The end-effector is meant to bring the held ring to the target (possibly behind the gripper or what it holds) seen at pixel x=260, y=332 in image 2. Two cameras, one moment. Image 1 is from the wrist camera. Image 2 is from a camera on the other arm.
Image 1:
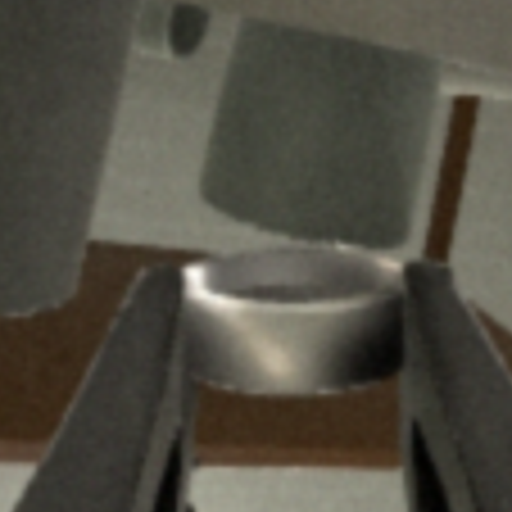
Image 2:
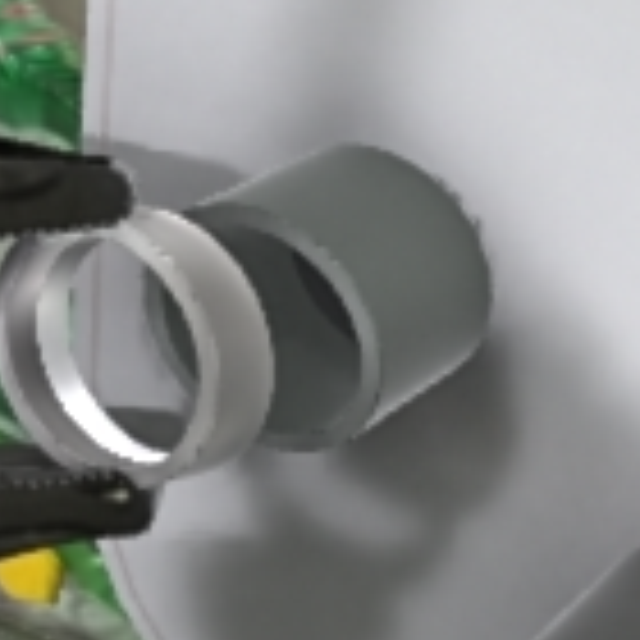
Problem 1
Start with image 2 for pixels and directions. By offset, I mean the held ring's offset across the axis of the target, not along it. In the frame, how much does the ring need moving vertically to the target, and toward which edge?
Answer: 3.5 mm, toward the bottom edge
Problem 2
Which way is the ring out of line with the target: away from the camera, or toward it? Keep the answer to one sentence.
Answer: It is out of line away from the camera.
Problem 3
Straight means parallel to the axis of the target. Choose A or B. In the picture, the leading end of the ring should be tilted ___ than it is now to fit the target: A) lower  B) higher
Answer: B
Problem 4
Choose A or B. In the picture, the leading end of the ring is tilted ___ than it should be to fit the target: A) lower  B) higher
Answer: A
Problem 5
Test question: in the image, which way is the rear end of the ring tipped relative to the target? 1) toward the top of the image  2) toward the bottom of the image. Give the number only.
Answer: 1
